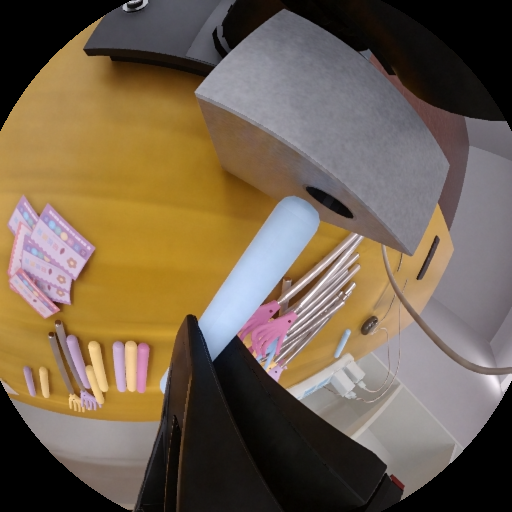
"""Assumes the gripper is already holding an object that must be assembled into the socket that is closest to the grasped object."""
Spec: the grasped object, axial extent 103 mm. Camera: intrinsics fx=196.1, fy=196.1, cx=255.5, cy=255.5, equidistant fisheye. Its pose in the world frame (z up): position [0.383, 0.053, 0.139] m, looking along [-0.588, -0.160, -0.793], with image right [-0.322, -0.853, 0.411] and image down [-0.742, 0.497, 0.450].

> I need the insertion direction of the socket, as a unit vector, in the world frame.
[0.57, -0.82, 0.00]
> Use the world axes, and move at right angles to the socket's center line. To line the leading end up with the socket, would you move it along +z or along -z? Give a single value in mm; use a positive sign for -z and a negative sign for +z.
-3
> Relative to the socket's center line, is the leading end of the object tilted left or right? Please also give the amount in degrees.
Right, 4 degrees
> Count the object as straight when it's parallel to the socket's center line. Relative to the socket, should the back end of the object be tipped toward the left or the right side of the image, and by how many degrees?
Toward the right side, 4 degrees
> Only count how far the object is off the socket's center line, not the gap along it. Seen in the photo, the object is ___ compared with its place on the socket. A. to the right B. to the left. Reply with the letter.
B
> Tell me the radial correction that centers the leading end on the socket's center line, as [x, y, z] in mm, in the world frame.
[-3.8, -2.7, 2.9]
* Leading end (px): (307, 202)
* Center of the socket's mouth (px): (329, 202)
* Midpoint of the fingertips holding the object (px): (195, 342)
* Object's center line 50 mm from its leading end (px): (217, 326)
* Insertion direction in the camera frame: [0.51, -0.83, -0.21]
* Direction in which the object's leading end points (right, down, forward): [0.56, -0.79, -0.24]
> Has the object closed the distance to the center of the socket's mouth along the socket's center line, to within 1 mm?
No
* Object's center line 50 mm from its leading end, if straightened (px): (223, 333)
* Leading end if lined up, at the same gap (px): (323, 213)
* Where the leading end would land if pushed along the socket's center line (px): (314, 192)
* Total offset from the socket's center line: 5 mm
